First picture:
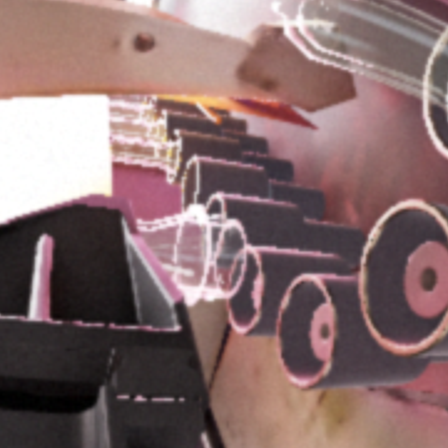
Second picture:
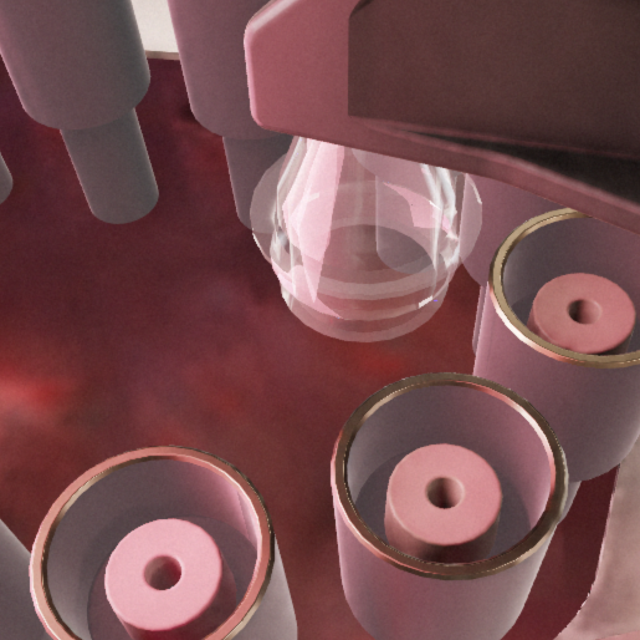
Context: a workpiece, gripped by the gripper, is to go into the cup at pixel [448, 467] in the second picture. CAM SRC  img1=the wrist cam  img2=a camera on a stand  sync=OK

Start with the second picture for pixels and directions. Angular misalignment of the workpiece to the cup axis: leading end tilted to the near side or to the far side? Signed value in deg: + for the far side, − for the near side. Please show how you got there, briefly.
Leading end at (363, 276)
20 mm back along its center line: (366, 169)
If it were straight, that would be at (361, 173)
The difference has a component of 3.9 px to the far side
At about 5.51 px/mm, that's 3.9 / 5.51 = 0.7 mm
Its rear end leans asin(0.7 / 20) = 2° that way, so its leading end points to the near side
=> -2

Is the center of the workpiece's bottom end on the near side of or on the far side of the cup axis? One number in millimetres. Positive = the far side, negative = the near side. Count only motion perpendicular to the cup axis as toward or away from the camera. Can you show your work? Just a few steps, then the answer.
The second picture: leading end at (363, 276), cup at (448, 467)
The first picture: leading end at (229, 259), cup at (302, 331)
Let g be the gap along the axis, d the offset away from the second picture's camera, and s the offset to the right in the second picture
s ≈ -14.6 mm
In the second picture it looks 26.5 mm out along the axis: 0.48 g + 0.87 d + 0.09 s = 26.5
In the first picture it looks 23.8 mm out along the axis: 0.86 g - 0.34 d - 0.37 s = 23.8
Solving: g = 27.9 mm, d = 16.6 mm
=> +16.6

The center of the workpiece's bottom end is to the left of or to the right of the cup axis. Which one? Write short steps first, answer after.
Leading end at (363, 276), cup at (448, 467)
Gap along the axis ≈ 27.6 mm
Pushed straight in, it lands at (366, 380)
Its miss has a component of 85.8 px left
Scale that way ≈ 5.88 px/mm
Offset = 85.8 / 5.88 = 14.6 mm
=> left

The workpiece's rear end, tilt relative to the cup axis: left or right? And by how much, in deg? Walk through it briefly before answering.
Leading end at (363, 276)
20 mm back along its center line: (366, 169)
If it were straight, that would be at (361, 173)
The difference has a component of 5.3 px right
At about 7.71 px/mm, that's 5.3 / 7.71 = 0.7 mm
Its rear end leans asin(0.7 / 20) = 2° that way, so its leading end points left
=> right, 2°
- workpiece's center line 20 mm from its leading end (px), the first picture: (168, 252)
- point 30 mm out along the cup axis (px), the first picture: (218, 328)
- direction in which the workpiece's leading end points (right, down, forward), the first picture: [0.96, 0.10, 0.26]
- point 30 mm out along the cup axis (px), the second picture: (462, 361)
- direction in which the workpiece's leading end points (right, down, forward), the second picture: [0.03, 0.53, 0.85]
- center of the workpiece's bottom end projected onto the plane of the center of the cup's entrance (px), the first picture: (304, 266)
